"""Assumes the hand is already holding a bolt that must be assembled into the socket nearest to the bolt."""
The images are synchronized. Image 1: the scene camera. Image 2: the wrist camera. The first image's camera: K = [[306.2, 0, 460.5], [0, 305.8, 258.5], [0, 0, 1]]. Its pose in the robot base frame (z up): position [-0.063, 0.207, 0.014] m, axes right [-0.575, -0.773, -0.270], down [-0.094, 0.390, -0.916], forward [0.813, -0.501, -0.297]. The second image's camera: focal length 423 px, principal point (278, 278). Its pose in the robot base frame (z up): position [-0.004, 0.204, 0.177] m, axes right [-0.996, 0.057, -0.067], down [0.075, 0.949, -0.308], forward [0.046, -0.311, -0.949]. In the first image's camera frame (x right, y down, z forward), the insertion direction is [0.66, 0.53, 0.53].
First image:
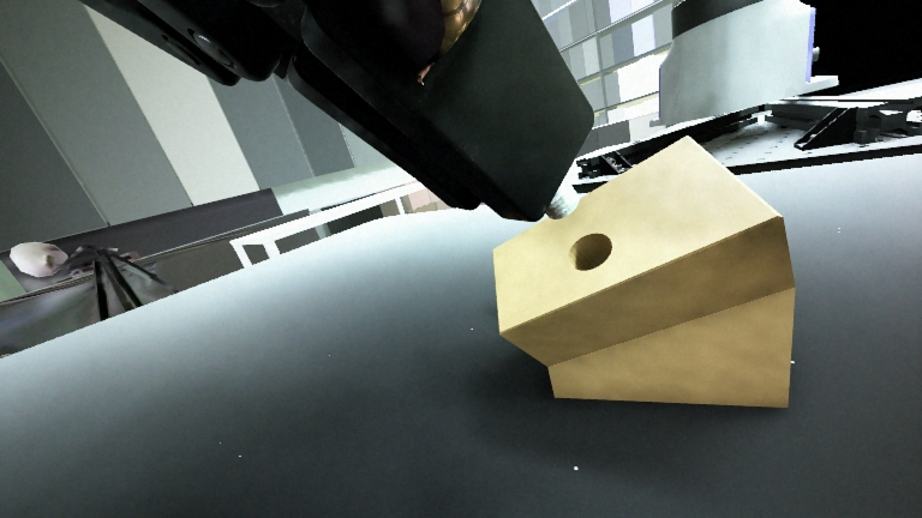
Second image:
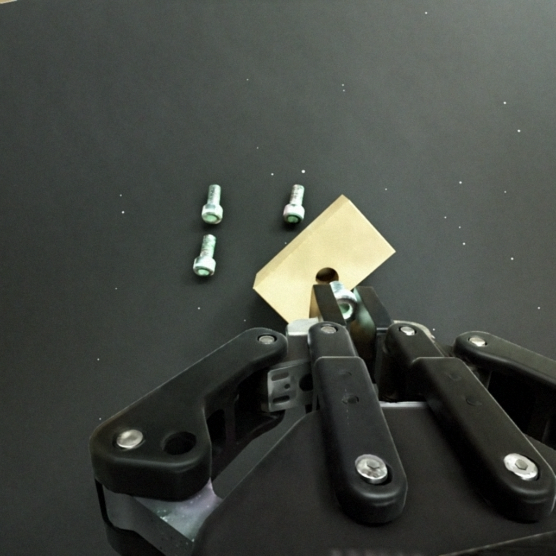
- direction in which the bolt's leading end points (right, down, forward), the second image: [0.00, -0.32, 0.95]
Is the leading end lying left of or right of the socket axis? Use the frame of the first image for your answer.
right
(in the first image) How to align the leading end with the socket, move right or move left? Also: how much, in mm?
left, 2 mm
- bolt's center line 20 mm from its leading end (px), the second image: (342, 306)
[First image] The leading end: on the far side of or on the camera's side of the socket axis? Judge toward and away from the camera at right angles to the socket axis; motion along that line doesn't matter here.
camera's side
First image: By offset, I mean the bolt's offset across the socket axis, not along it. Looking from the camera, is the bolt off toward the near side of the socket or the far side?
Near side
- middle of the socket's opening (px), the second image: (327, 278)
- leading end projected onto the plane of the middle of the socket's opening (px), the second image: (331, 277)
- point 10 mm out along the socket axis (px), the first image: (570, 228)
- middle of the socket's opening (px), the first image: (589, 251)
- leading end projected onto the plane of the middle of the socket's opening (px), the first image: (597, 250)
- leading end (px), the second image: (335, 289)
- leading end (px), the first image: (562, 204)
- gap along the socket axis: 18 mm
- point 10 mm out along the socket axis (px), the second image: (329, 285)
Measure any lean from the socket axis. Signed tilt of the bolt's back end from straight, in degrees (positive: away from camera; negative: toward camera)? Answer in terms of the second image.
+2°
